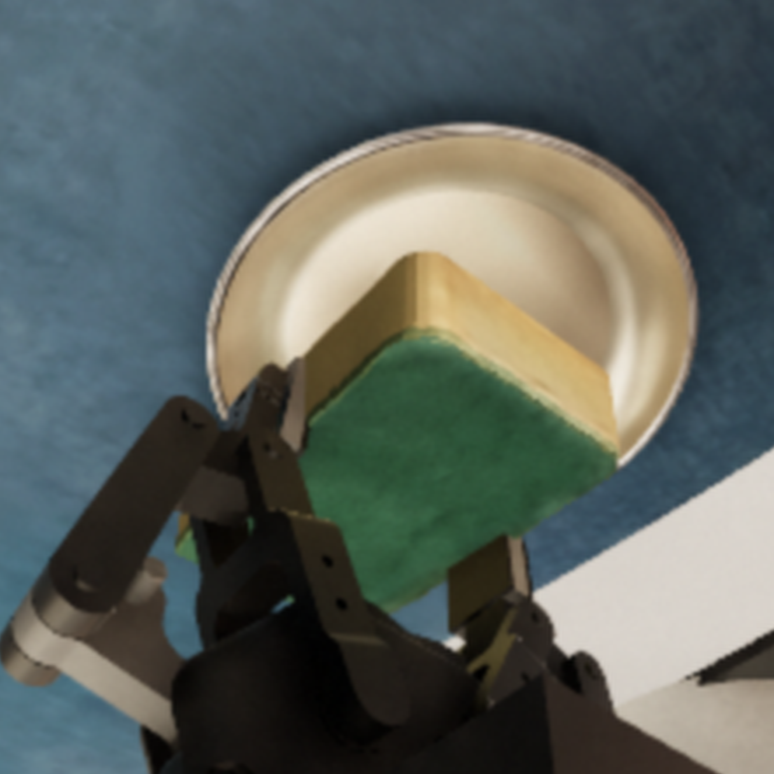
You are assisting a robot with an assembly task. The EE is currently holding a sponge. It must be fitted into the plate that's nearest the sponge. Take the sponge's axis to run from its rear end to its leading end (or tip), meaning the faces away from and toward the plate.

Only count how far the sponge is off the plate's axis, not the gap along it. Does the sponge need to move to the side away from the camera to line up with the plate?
No
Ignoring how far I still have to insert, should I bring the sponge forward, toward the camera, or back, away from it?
I should bring it forward.
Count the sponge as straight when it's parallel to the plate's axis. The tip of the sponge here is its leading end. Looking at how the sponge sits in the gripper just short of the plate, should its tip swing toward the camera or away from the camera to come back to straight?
Its tip should swing 7.0° away from the camera.
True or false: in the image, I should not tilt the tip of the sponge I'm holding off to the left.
False
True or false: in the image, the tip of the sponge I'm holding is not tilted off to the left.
True
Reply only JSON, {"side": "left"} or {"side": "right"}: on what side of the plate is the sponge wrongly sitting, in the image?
{"side": "left"}
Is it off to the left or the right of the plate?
left
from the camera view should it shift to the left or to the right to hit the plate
to the right
